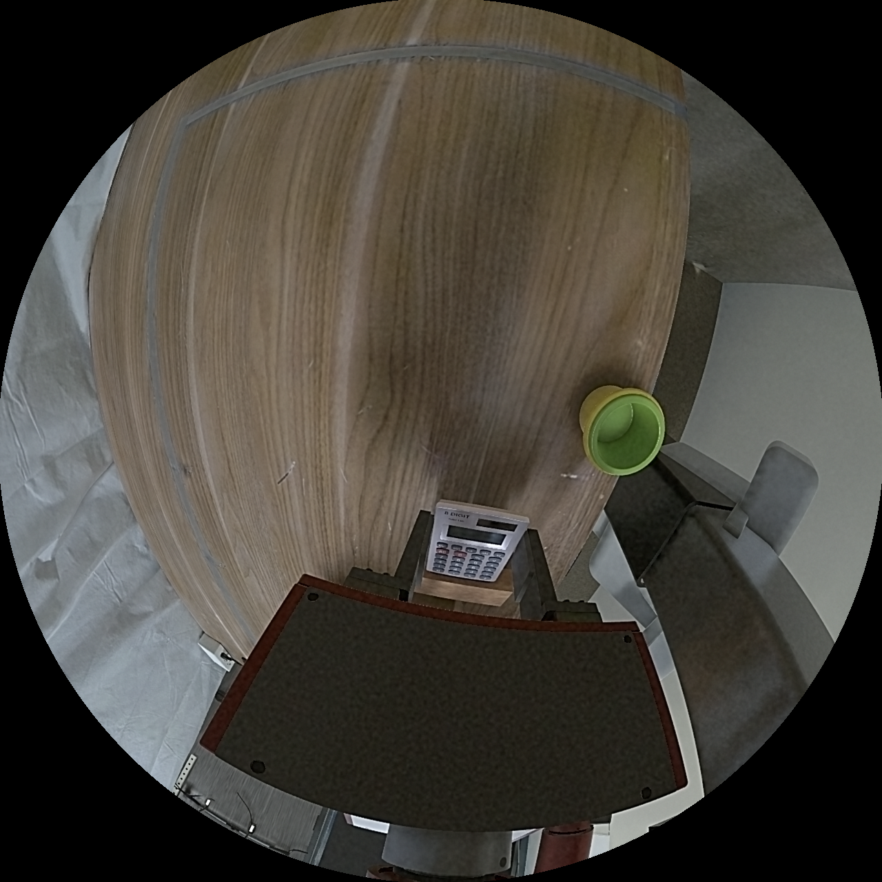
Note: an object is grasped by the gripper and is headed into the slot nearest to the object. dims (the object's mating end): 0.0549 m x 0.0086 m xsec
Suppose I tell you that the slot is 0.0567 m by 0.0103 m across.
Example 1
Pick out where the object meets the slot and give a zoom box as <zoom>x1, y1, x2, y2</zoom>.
<zoom>410, 490, 530, 610</zoom>
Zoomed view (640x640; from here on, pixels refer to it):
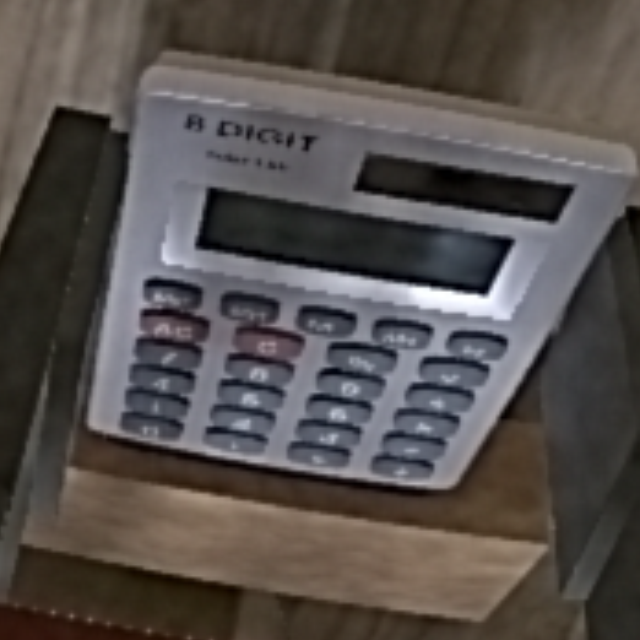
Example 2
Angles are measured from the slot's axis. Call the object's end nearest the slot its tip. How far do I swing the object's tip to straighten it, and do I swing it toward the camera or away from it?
4°, away from the camera
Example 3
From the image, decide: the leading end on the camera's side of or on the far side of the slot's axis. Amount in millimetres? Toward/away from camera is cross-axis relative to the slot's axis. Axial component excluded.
Camera's side, 4 mm
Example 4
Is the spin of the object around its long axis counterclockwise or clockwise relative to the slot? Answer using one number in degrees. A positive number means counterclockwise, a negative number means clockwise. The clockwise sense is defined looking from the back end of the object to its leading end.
1
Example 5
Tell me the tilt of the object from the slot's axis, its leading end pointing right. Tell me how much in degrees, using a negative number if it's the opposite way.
-1
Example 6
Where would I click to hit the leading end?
(271, 448)
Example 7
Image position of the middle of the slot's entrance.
(273, 443)
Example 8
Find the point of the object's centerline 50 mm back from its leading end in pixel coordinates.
(334, 282)
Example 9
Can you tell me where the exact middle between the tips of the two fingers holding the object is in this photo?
(348, 263)
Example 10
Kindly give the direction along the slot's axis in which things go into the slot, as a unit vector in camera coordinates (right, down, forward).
[-0.07, 0.72, 0.69]
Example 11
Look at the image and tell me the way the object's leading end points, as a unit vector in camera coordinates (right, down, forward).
[-0.10, 0.75, 0.65]
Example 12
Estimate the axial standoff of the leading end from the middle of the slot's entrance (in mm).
8 mm
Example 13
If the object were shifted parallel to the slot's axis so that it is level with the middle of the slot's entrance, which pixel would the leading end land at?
(264, 467)
